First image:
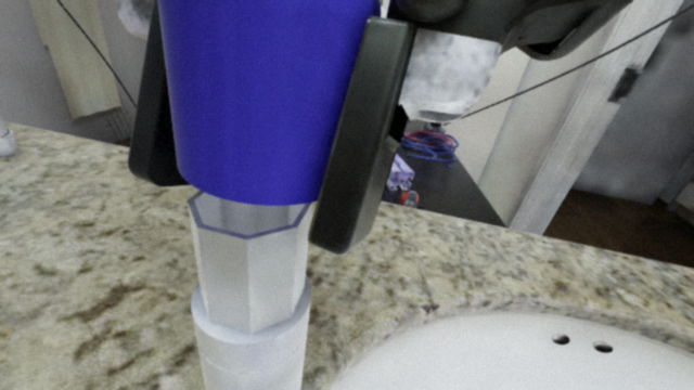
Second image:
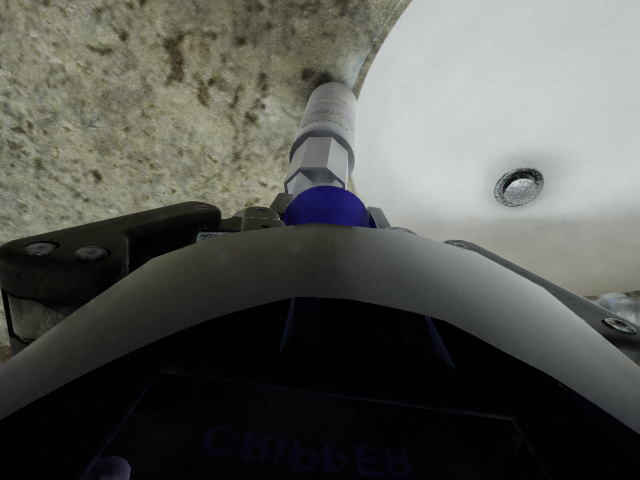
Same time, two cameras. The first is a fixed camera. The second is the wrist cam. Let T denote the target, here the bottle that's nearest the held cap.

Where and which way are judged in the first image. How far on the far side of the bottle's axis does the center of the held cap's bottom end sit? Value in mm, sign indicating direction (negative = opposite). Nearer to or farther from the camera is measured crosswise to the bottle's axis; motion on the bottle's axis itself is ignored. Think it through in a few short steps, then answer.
The first image: leading end at (271, 160), bottle at (252, 201)
The second image: leading end at (327, 221), bottle at (315, 194)
Let g be the gap along the axis, d the offset away from the first image's camera, and s the offset to the right in the first image
s ≈ 4.4 mm
In the first image it looks 8.8 mm out along the axis: 0.84 g + 0.54 d - 0.02 s = 8.8
In the second image it looks 10.3 mm out along the axis: 0.54 g - 0.67 d - 0.51 s = 10.3
Solving: g = 14.9 mm, d = -6.7 mm
=> -6.7

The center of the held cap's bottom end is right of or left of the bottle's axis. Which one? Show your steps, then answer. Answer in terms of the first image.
Leading end at (271, 160), bottle at (252, 201)
Gap along the axis ≈ 14.8 mm
Pushed straight on, it lands at (270, 216)
Its miss has a component of 18.4 px right
Scale that way ≈ 4.18 px/mm
Offset = 18.4 / 4.18 = 4.4 mm
=> right

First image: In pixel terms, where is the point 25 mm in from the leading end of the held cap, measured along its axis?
(276, 31)

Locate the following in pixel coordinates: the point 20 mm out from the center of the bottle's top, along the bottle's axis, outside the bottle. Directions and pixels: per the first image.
(251, 125)

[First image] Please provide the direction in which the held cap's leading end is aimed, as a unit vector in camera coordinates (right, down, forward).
[-0.15, 0.86, 0.49]

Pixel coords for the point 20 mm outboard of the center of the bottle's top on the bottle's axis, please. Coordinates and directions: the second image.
(310, 220)

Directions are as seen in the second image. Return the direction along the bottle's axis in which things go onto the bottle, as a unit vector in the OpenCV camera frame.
[0.09, -0.63, 0.77]

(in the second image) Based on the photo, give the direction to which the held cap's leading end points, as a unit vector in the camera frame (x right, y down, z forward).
[0.08, -0.63, 0.77]

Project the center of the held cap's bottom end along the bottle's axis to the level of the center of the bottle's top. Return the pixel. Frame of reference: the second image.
(329, 202)
